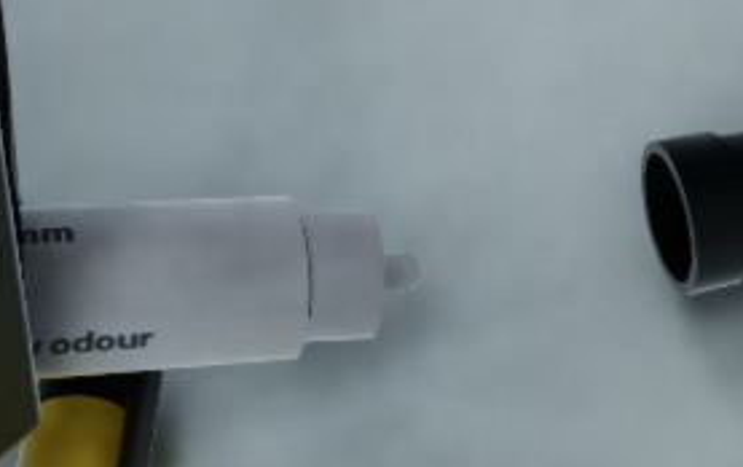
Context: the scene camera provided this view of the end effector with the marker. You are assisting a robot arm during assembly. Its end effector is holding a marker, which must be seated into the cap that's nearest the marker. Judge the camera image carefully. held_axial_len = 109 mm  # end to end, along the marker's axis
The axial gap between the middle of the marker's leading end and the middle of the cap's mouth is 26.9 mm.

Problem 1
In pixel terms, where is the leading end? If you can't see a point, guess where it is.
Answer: (420, 270)
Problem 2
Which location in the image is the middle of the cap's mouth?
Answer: (667, 218)
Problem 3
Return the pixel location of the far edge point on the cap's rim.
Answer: (650, 222)
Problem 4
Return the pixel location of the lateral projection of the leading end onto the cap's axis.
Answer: (418, 275)
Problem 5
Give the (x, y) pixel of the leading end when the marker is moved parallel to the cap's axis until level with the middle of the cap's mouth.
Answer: (673, 212)
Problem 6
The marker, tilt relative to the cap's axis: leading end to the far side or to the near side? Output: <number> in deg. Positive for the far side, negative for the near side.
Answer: 11
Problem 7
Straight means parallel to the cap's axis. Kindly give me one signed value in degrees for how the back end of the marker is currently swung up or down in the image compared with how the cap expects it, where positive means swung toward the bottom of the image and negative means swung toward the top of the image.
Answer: -9°
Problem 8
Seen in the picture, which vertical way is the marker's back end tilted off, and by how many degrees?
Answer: Up, 9°
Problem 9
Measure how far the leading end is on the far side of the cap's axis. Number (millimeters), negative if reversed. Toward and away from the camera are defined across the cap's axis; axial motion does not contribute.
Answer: -2.6
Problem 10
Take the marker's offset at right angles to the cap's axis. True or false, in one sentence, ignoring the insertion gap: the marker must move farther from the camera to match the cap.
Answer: True, it must move farther from the camera.
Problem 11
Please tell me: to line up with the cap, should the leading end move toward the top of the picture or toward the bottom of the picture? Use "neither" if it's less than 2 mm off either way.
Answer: neither
